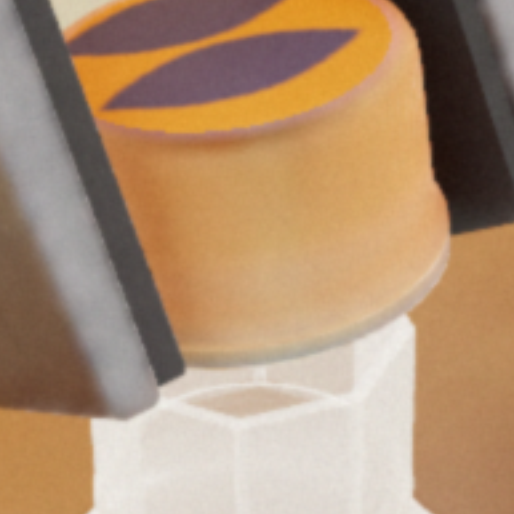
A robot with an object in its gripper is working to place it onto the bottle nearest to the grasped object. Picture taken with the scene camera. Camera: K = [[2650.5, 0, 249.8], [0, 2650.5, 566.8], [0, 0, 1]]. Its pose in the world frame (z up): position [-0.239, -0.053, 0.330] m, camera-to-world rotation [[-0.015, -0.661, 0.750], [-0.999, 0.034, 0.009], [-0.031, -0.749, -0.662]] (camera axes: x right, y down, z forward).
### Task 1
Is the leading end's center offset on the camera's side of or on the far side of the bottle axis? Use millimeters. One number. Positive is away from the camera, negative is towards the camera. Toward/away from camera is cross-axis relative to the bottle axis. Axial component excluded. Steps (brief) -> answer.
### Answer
Leading end at (249, 262), bottle at (247, 324)
Gap along the axis ≈ 6.7 mm
Pushed straight on, it lands at (252, 327)
Its miss has a component of 2.9 px towards the camera
Scale that way ≈ 6.89 px/mm
Offset = 2.9 / 6.89 = 0.4 mm
=> -0.4
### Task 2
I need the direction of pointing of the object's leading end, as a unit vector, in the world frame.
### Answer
[-0.07, -0.08, -0.99]
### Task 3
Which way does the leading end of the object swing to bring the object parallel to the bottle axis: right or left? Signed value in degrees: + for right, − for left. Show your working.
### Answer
Leading end at (249, 262)
10 mm back along its center line: (236, 158)
If it were straight, that would be at (245, 162)
The difference has a component of 9.5 px left
At about 12.2 px/mm, that's 9.5 / 12.2 = 0.8 mm
Its top leans asin(0.8 / 10) = 5° that way, so its leading end points right
=> -5
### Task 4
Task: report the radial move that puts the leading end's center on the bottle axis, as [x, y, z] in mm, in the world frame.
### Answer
[0.4, 0.4, 0.0]
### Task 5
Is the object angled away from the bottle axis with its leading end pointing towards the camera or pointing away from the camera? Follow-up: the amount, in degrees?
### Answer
4° towards
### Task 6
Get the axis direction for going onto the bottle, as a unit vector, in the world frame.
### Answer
[0.00, 0.00, -1.00]
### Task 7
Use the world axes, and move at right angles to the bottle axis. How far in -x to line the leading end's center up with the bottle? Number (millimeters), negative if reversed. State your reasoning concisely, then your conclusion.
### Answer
Move right ≈ -0.4 mm, along [0.01, -1.00, 0.00]
Move away from the camera ≈ 0.4 mm, along [1.00, 0.01, 0.00]
x: -0.4 × 0.01 + 0.4 × 1.0 = 0.4 mm
=> -0.4
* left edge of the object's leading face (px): (50, 284)
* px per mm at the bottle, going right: 11.6
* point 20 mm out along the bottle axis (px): (239, 124)
